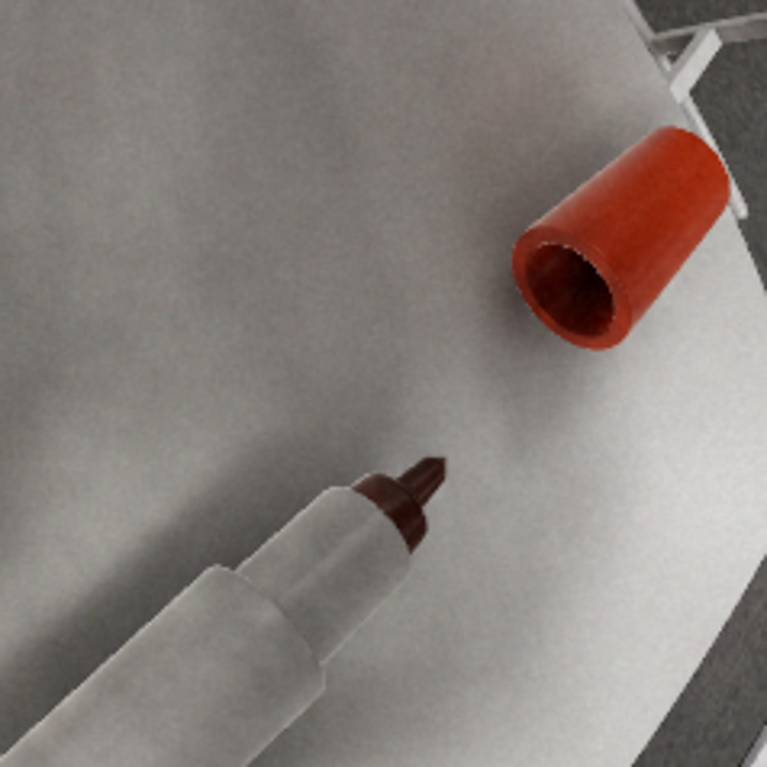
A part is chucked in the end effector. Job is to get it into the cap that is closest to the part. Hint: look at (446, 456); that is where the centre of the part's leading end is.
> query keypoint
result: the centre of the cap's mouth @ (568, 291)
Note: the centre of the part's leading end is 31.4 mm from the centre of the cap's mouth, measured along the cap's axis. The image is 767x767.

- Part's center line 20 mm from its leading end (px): (313, 584)
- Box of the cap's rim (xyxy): [524, 246, 612, 336]
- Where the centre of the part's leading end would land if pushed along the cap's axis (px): (600, 299)
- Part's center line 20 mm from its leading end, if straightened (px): (314, 586)

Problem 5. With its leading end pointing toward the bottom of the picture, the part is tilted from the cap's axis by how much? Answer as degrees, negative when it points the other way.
0.4

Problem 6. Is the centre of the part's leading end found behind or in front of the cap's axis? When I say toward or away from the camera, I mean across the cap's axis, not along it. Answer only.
In front

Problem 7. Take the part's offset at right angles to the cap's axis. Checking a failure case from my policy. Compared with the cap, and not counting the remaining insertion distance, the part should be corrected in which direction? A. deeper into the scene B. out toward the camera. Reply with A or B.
A
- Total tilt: 0.4°
